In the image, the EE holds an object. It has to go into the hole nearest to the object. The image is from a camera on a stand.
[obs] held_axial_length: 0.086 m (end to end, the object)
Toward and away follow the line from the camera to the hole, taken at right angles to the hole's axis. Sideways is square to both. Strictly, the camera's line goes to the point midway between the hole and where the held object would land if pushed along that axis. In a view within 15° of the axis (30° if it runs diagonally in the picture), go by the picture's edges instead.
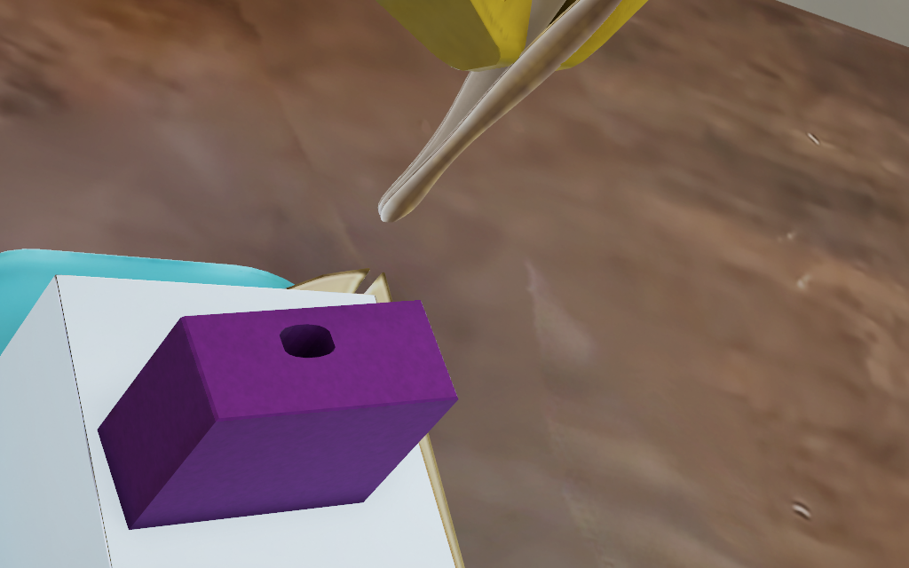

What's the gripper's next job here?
Move the object 2.6 mm right and 2.8 mm farther from the camera. Then guide it straight in.

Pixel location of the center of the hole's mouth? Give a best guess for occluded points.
(307, 341)

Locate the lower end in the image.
(387, 215)

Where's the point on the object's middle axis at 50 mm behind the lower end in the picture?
(551, 19)

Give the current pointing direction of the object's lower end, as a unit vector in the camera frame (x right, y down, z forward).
[-0.47, 0.52, 0.71]

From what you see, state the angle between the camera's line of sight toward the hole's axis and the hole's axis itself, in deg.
40.8°

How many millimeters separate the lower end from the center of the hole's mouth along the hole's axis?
37.3 mm

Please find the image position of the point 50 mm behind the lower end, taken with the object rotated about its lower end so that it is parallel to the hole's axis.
(545, 20)

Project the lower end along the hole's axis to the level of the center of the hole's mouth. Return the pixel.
(286, 341)
